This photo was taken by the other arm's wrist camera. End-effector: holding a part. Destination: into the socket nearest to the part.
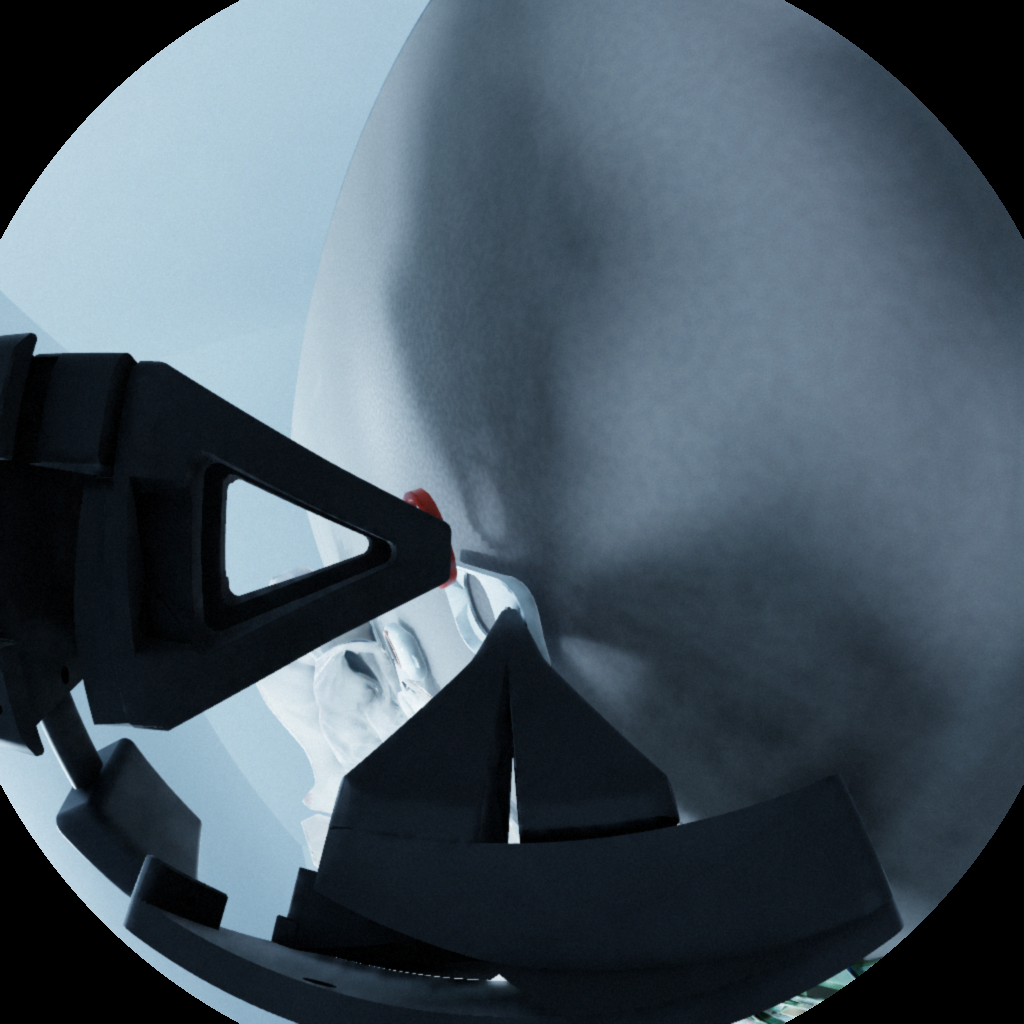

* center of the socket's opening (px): [484, 621]
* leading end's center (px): [434, 536]
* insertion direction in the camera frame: [0.81, -0.29, 0.51]
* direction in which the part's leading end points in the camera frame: [0.80, -0.31, 0.51]
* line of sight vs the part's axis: 71°
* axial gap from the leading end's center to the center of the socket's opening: 9 mm
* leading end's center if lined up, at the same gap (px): [460, 633]
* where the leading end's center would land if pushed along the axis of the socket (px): [462, 526]
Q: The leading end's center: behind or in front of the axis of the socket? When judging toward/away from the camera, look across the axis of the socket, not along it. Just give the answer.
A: in front
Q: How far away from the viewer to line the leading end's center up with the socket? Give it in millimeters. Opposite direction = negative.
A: 13
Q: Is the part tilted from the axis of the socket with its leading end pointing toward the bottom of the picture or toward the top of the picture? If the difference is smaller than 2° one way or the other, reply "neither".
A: neither
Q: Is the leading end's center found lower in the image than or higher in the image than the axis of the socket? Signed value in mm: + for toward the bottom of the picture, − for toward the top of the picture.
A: -29
